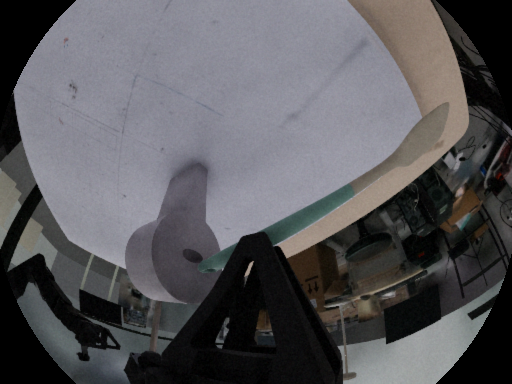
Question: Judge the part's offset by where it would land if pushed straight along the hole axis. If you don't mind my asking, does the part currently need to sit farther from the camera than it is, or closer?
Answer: farther
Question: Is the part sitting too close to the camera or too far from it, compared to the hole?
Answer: Too close
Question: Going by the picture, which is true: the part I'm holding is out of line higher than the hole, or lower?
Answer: lower
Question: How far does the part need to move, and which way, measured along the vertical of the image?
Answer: 11 mm toward the top
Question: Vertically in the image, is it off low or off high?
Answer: Low
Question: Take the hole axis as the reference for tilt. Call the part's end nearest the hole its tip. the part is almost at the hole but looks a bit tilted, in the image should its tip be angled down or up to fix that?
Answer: its tip should be angled up.
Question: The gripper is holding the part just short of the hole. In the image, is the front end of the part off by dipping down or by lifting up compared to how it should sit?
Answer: down
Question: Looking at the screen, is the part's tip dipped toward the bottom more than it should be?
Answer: Yes
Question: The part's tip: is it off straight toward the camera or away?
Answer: Toward, by 7°.
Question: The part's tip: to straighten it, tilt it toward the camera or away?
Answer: Away, by 7°.
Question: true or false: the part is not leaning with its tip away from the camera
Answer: true
